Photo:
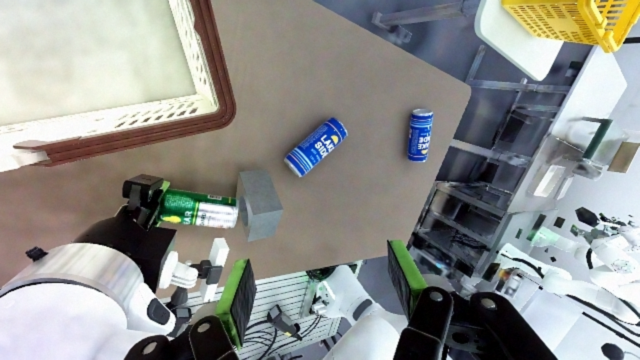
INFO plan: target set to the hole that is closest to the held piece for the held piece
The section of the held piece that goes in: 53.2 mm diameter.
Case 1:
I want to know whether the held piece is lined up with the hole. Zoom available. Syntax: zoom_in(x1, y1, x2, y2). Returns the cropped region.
zoom_in(150, 140, 290, 280)
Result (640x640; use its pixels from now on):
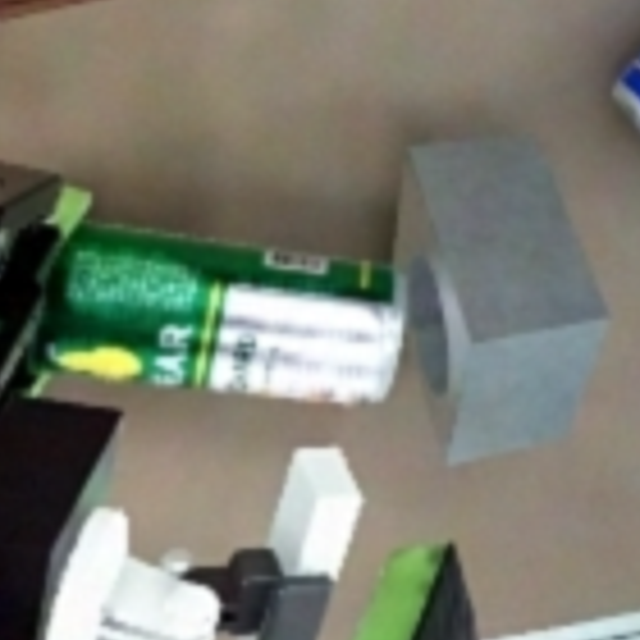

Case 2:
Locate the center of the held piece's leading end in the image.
(394, 336)

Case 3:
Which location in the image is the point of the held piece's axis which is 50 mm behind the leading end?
(253, 319)

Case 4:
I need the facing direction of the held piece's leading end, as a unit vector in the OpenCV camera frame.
[0.89, 0.18, 0.41]

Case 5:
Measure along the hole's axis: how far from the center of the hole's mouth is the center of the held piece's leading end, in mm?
12.9 mm

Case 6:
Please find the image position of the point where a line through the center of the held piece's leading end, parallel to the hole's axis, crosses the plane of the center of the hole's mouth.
(428, 330)

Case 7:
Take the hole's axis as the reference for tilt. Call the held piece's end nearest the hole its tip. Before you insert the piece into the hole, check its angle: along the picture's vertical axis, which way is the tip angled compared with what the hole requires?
Down

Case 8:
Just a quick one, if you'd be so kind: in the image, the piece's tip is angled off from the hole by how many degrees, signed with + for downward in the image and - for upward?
+18°

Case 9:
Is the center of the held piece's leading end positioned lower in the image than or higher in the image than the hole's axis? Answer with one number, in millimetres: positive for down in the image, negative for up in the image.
1.9

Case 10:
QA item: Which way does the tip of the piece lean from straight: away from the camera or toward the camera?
The tip leans 3° toward the camera.
